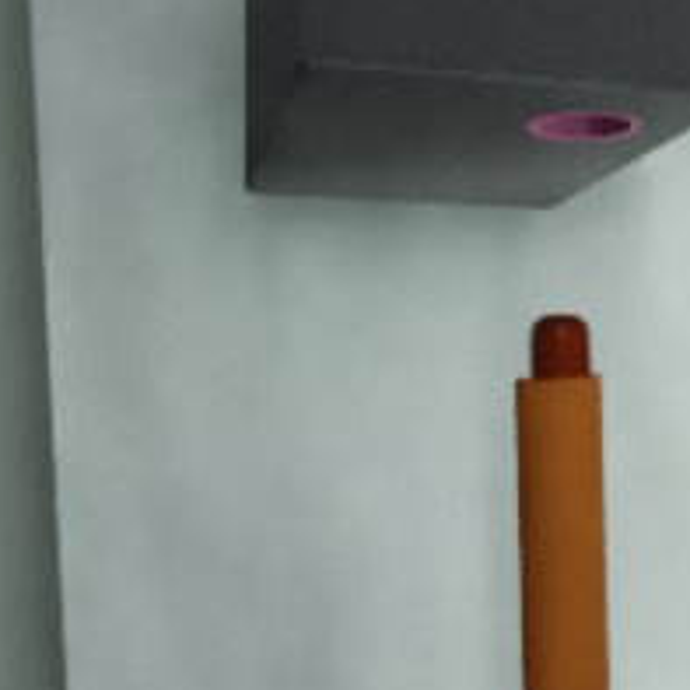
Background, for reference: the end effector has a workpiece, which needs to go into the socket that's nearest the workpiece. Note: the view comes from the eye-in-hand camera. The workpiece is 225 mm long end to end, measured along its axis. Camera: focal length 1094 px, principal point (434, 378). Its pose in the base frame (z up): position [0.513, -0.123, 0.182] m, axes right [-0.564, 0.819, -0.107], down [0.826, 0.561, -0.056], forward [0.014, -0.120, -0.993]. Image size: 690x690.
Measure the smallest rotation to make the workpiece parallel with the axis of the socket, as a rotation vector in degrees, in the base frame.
[2, -3, 0]
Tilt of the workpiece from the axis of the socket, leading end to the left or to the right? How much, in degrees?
0 degrees
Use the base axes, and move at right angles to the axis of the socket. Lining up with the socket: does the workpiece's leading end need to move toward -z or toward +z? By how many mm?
-z, 3.6 mm
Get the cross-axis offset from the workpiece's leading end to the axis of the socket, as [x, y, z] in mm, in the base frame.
[-1.9, 2.7, -3.6]
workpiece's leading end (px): (559, 314)
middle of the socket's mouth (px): (583, 127)
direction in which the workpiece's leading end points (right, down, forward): [-0.02, -1.00, 0.00]
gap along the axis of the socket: 23.4 mm
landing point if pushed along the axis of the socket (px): (556, 119)
